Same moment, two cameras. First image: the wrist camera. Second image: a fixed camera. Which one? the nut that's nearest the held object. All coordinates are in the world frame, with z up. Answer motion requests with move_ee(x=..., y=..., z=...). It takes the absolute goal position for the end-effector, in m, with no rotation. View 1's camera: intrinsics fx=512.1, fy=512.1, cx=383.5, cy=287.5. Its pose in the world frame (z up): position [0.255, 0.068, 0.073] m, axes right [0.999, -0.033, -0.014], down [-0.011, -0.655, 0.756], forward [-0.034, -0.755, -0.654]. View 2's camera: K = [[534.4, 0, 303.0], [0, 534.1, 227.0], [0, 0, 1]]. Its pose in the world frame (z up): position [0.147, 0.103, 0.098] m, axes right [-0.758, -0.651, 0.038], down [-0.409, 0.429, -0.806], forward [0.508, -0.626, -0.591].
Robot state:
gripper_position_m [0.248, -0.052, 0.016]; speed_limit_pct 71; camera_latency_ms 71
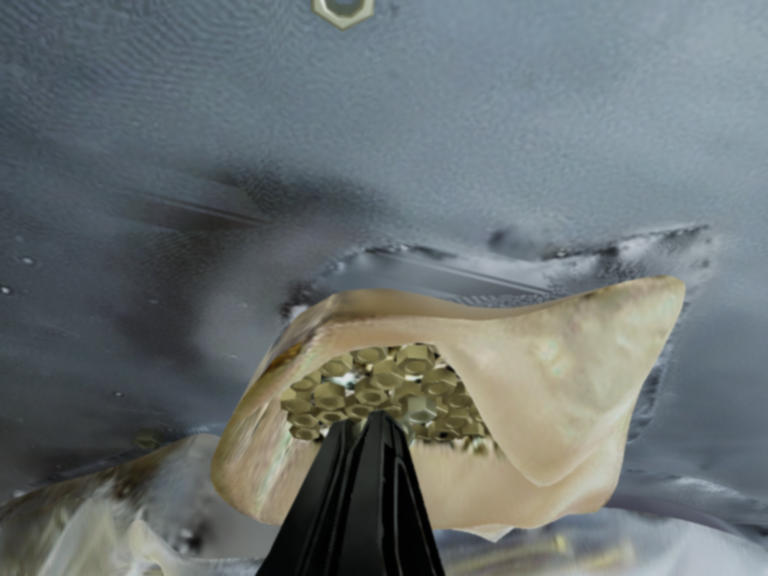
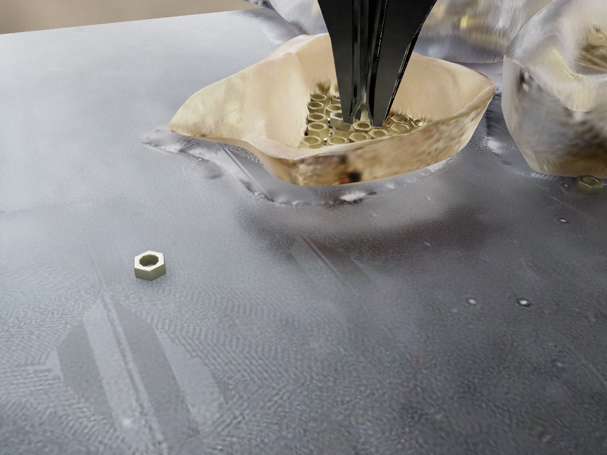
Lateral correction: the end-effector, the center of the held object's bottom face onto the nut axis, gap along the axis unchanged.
move_ee(x=0.248, y=-0.052, z=0.016)
